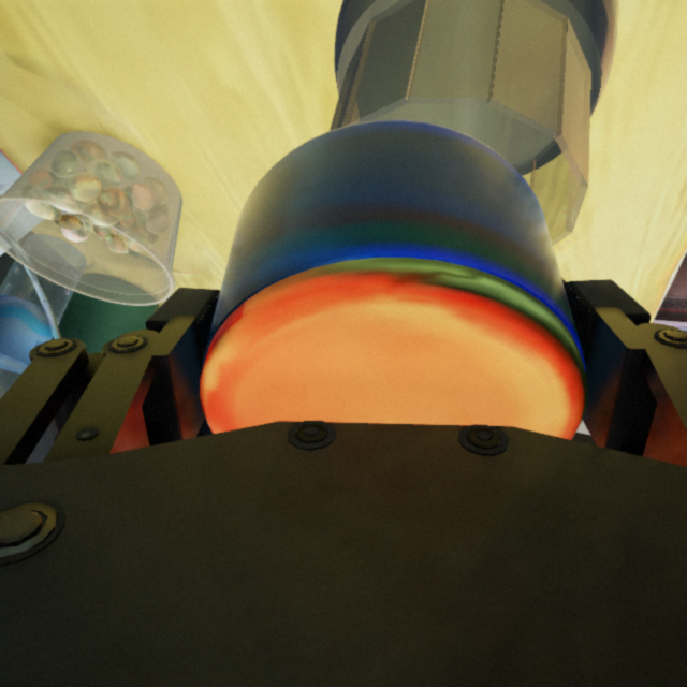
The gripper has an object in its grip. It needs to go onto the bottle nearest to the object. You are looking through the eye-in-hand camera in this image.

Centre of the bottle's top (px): [445, 202]
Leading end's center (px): [387, 265]
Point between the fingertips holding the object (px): [388, 321]
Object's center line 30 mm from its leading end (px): [388, 375]
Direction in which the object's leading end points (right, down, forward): [0.05, -0.73, 0.68]
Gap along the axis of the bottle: 17.4 mm
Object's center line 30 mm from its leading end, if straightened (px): [361, 399]
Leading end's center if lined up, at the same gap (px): [435, 269]
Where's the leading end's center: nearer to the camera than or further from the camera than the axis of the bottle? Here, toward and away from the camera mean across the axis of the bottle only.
Further
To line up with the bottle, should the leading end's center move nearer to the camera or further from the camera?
Nearer
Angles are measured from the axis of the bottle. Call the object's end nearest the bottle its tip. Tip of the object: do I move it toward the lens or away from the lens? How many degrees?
Toward the lens, 19°
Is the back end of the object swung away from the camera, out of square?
No
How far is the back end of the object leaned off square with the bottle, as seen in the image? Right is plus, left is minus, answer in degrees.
8°
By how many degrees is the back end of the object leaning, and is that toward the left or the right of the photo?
8°, toward the right.
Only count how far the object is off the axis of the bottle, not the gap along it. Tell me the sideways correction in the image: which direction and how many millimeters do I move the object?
Right, 9.8 mm
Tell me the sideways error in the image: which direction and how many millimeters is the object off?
Left, 9.8 mm
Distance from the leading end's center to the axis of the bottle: 9.9 mm
